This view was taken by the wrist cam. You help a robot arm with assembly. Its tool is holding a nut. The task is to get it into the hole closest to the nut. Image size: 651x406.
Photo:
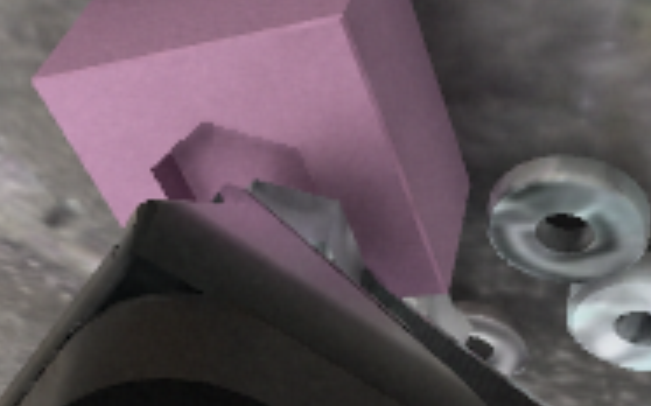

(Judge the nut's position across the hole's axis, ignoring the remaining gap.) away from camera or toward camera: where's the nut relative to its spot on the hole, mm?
away from camera, 1.8 mm
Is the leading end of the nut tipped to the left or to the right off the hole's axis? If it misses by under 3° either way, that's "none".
none
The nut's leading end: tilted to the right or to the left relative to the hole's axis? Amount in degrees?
Left, 1°
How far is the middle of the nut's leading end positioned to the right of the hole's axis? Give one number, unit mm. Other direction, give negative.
8.2
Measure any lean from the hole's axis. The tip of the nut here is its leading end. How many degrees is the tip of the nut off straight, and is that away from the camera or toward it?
5°, away from the camera
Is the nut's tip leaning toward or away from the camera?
It's leaning away from the camera.
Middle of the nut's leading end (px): x=286, y=240
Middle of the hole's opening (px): x=239, y=195
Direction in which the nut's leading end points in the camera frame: [0.25, -0.64, 0.73]
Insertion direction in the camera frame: [0.29, -0.69, 0.66]
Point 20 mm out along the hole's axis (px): x=191, y=304
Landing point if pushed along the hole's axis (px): x=291, y=226
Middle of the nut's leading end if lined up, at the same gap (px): x=233, y=208
